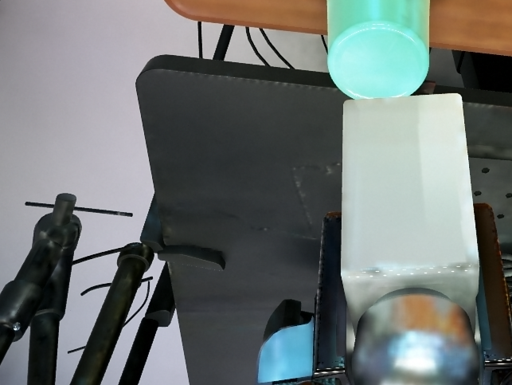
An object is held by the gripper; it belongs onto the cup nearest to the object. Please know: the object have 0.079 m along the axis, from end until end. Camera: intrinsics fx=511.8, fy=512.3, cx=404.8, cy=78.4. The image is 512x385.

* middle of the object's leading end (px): (405, 139)
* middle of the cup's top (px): (378, 67)
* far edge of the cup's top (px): (380, 105)
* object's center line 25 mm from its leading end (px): (407, 200)
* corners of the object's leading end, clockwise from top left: (342, 98), (461, 90), (460, 176), (355, 182)
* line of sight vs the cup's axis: 35.4 degrees
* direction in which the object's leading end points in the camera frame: [-0.03, -0.56, 0.83]
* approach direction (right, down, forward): [-0.04, -0.60, 0.80]
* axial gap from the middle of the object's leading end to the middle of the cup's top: 40 mm
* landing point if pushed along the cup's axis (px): (400, 65)
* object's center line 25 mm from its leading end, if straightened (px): (408, 203)

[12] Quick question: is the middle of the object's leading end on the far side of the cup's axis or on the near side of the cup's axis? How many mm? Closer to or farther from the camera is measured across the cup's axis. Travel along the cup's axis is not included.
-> 0 mm

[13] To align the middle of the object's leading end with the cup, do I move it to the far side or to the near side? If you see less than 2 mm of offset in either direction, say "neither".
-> neither

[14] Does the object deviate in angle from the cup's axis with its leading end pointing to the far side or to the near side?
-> far side

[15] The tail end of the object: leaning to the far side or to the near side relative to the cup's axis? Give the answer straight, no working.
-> near side

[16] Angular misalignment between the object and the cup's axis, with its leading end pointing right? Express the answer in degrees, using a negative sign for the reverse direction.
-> 0.6

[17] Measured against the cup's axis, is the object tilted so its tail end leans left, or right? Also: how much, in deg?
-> left, 0.6 degrees
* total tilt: 2.9 degrees
